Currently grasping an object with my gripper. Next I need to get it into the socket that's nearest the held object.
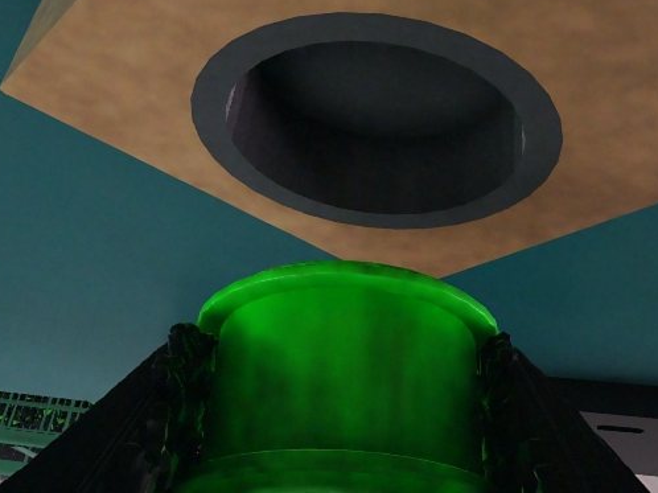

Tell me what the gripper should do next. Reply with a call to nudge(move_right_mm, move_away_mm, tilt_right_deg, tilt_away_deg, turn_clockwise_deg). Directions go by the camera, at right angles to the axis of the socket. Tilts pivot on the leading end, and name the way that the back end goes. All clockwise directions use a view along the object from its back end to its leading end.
nudge(0.1, -9.4, -5, 4, 0)
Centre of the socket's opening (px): (372, 140)
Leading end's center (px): (348, 325)
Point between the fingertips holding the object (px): (347, 373)
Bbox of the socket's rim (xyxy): [226, 41, 524, 214]
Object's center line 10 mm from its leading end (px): (344, 411)
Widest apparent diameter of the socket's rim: 300 px
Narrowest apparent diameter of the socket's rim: 170 px
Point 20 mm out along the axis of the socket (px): (352, 293)
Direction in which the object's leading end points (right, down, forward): [0.04, -0.77, 0.64]
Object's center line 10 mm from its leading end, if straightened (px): (336, 412)
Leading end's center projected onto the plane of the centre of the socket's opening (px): (366, 180)
